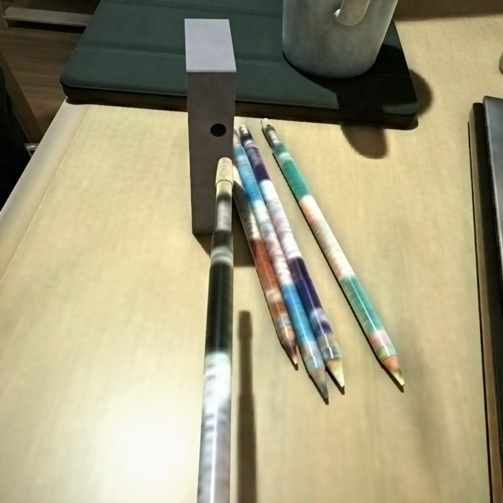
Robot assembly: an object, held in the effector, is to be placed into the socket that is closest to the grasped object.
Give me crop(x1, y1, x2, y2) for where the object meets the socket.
crop(140, 30, 310, 200)
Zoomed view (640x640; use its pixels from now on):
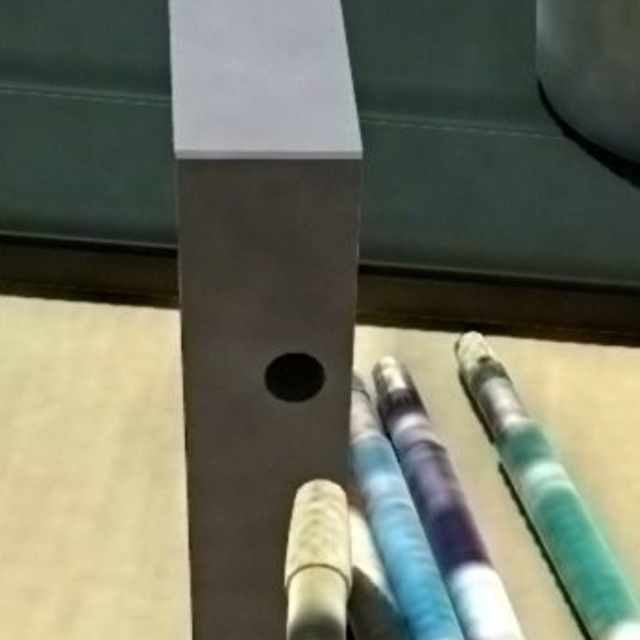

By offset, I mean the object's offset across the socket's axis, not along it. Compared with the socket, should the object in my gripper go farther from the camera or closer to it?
It should go farther from the camera.

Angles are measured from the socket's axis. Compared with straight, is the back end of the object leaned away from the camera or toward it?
Toward the camera

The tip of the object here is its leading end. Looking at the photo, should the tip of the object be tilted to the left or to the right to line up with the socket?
To the left.

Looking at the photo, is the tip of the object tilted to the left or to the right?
To the right.
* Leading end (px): (321, 498)
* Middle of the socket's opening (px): (294, 377)
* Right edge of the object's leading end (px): (348, 497)
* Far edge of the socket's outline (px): (297, 402)
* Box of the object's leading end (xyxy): [294, 476, 348, 519]
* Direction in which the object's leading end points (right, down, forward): [-0.01, -0.73, 0.69]
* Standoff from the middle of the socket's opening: 31 mm
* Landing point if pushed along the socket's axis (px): (303, 325)
